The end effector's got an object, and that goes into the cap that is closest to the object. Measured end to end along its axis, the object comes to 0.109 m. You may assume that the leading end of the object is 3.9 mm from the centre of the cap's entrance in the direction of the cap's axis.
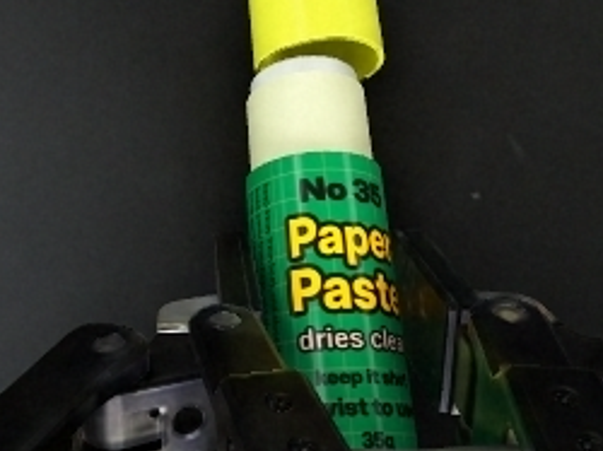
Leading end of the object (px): [302, 81]
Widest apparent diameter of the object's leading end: 107 px
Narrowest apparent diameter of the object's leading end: 51 px
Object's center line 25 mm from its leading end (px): [312, 179]
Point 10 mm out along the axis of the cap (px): [323, 106]
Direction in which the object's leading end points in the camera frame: [-0.02, -0.93, 0.37]
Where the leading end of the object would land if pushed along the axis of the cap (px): [301, 67]
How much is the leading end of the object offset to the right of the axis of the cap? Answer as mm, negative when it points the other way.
-4.1
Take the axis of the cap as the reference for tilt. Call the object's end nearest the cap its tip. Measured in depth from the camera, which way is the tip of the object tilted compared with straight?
Away from the camera
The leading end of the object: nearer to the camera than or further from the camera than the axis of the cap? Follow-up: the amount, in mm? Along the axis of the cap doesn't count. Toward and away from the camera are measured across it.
1.8 mm nearer
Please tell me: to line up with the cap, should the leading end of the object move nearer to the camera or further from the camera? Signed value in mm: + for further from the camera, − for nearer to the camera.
1.8
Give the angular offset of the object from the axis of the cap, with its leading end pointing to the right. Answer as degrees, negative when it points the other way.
1
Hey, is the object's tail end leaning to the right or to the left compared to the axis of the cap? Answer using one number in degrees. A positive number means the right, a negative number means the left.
-1
